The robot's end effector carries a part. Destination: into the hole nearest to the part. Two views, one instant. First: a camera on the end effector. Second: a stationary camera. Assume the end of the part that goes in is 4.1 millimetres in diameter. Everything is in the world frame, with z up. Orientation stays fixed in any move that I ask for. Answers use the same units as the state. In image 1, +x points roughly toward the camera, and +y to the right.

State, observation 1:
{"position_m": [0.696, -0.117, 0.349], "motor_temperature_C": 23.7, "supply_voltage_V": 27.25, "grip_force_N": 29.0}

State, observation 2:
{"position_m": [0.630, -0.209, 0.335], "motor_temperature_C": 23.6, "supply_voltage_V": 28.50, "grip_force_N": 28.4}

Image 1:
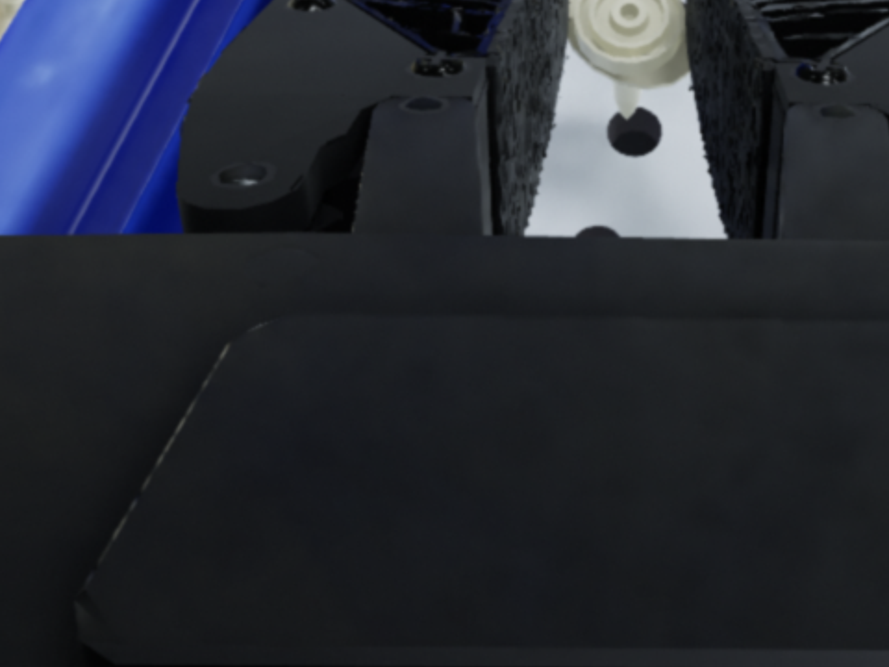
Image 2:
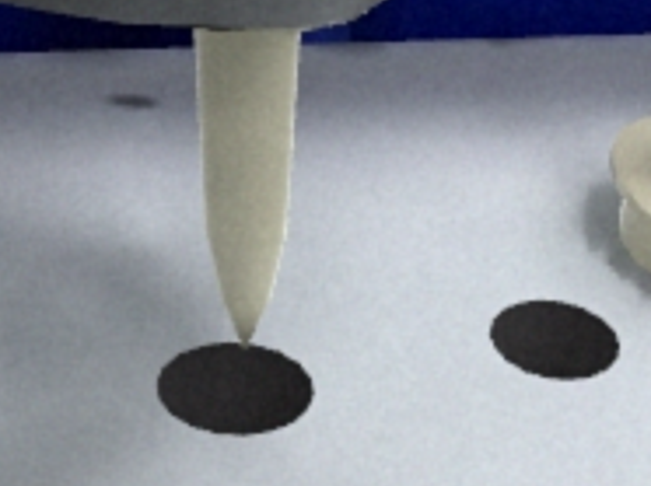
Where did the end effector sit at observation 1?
[0.696, -0.117, 0.349]
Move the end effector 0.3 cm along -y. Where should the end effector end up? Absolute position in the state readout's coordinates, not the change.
[0.630, -0.212, 0.335]
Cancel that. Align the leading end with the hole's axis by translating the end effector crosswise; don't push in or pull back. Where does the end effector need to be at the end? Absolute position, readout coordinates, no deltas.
[0.631, -0.207, 0.335]
